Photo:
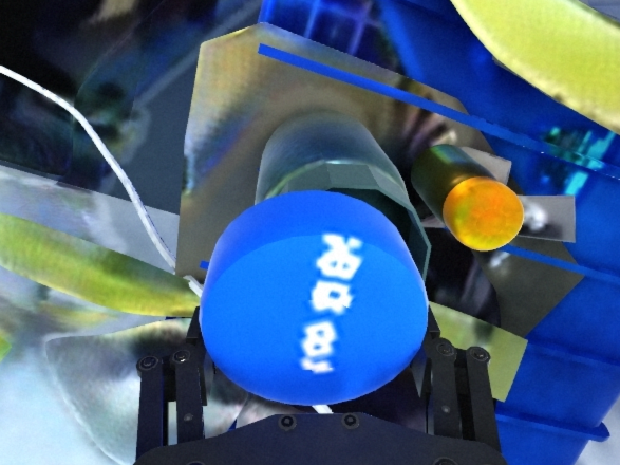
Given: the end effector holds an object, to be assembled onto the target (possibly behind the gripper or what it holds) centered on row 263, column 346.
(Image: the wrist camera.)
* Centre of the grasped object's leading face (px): [310, 278]
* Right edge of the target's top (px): [431, 247]
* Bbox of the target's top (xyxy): [262, 184, 429, 332]
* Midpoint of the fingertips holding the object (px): [311, 314]
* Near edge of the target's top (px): [333, 183]
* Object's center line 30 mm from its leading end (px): [314, 338]
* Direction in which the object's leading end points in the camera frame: [-0.04, -0.44, 0.90]
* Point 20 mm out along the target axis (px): [354, 291]
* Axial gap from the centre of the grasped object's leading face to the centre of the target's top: 10.1 mm
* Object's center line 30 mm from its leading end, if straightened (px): [316, 330]
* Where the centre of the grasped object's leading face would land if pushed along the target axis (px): [309, 264]
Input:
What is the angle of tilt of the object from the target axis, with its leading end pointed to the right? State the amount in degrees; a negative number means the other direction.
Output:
1.8
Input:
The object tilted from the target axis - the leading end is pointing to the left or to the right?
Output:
Right
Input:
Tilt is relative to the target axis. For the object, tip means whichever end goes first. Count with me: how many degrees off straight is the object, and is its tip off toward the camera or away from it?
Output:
5.3 degrees, toward the camera.
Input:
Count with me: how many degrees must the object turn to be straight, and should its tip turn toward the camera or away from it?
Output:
5.3 degrees, away from the camera.
